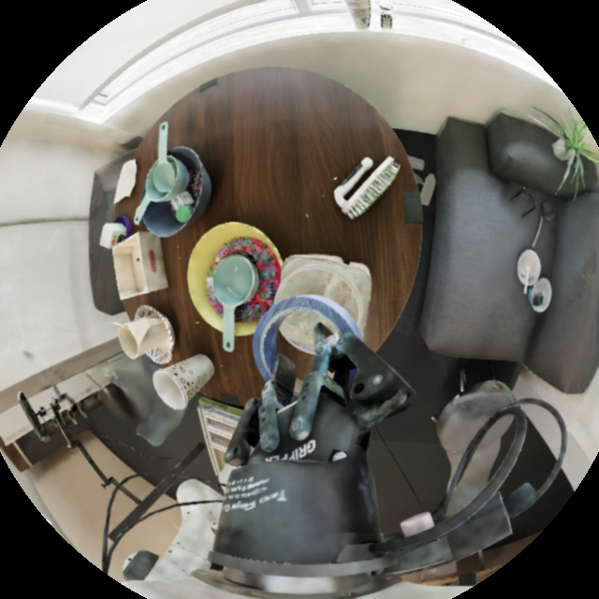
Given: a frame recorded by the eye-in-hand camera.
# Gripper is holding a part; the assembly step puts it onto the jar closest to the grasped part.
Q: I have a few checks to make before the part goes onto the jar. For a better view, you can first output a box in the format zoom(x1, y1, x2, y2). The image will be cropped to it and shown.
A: zoom(200, 210, 450, 460)
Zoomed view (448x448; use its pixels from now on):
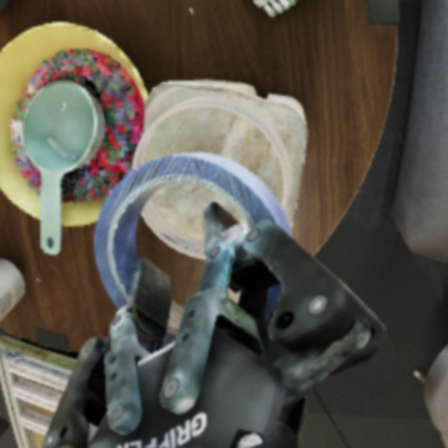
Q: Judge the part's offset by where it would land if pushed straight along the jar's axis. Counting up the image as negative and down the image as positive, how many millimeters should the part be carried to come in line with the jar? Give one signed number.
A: -30 mm
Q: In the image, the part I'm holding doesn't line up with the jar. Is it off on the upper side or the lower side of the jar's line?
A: lower
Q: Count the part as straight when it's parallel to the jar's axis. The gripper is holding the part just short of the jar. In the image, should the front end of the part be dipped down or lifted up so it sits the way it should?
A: up
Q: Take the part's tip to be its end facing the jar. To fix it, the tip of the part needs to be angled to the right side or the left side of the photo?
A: It needs to be angled to the left side.
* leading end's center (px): [199, 245]
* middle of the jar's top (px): [206, 185]
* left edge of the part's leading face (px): [117, 233]
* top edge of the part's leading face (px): [204, 152]
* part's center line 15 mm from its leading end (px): [189, 253]
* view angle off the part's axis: 25°
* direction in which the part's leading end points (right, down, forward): [0.37, -0.08, 0.92]
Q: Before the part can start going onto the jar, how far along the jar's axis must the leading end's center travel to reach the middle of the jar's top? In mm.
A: Can't tell exactly from this far: about 4 to 27 mm. A closer look would help.
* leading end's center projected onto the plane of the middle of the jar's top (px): [204, 236]
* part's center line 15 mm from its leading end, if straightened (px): [192, 257]
